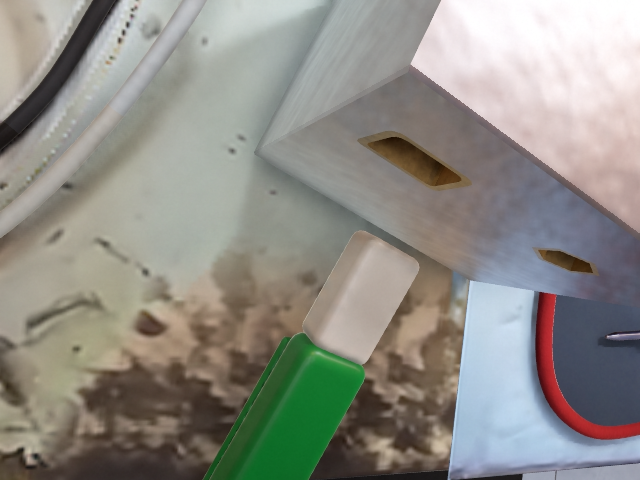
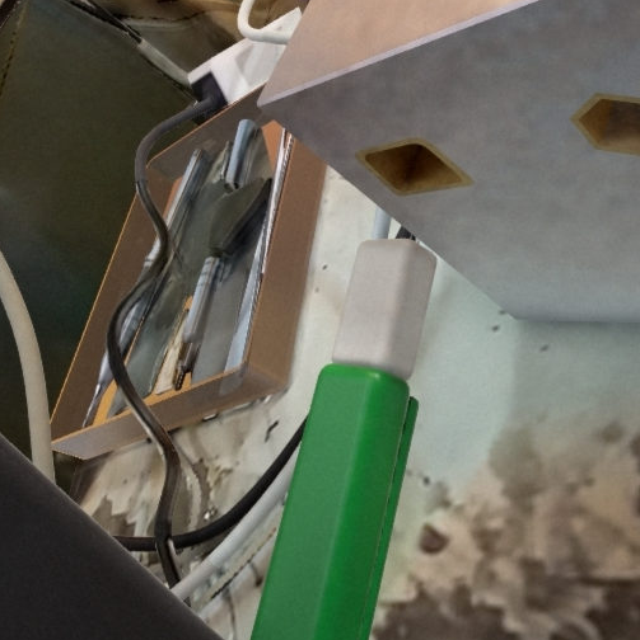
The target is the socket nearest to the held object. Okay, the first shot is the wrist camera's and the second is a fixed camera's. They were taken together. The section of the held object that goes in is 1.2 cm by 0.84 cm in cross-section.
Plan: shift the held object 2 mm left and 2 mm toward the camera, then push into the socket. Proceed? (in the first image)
Not yet. Swing the held object's back end 4.6 degrees right and 9.7 degrees toward the camera, pivoting on its leading end. Twist it 6.1 degrees counterclockwise, as seen from its back end. Then make that move, and guide it straight in.
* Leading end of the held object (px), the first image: [390, 244]
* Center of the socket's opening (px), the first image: [415, 162]
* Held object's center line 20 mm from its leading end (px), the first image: [322, 364]
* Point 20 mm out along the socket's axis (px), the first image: [356, 288]
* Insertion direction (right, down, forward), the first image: [0.43, -0.89, 0.14]
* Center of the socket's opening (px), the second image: [410, 168]
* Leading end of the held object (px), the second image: [399, 245]
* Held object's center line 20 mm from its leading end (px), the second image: [364, 394]
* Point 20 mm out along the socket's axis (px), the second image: [358, 293]
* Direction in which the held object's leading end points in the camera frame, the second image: [0.24, -0.94, 0.24]
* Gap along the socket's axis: 12 mm
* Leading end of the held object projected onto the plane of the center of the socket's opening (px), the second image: [429, 171]
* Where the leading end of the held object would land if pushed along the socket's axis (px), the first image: [423, 172]
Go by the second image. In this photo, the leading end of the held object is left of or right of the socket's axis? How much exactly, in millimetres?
Right, 3 mm
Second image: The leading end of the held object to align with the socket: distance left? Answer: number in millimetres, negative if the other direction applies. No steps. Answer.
3
